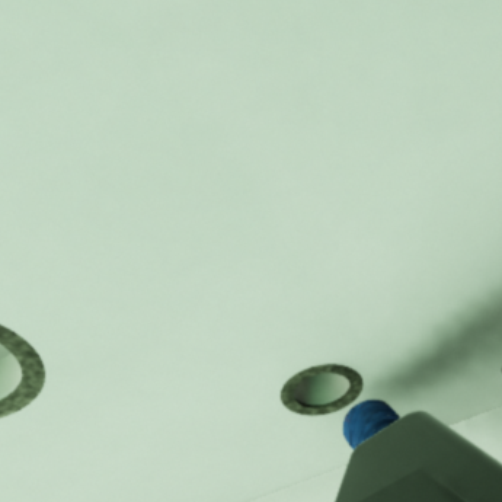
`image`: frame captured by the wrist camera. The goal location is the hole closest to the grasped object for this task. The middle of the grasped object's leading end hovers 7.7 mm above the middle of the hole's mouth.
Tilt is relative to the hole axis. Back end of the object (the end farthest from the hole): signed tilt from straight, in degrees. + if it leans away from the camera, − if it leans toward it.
-32°
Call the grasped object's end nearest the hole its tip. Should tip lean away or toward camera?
toward
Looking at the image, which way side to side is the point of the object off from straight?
Left
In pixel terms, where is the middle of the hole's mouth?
[322, 391]
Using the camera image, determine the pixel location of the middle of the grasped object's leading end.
[368, 423]
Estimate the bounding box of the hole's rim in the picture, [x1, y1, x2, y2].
[293, 373, 350, 408]
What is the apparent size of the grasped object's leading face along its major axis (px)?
55 px
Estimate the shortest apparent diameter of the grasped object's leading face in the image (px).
49 px
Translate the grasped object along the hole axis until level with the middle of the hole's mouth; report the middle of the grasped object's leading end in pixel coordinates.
[357, 383]
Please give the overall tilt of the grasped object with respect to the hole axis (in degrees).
34°
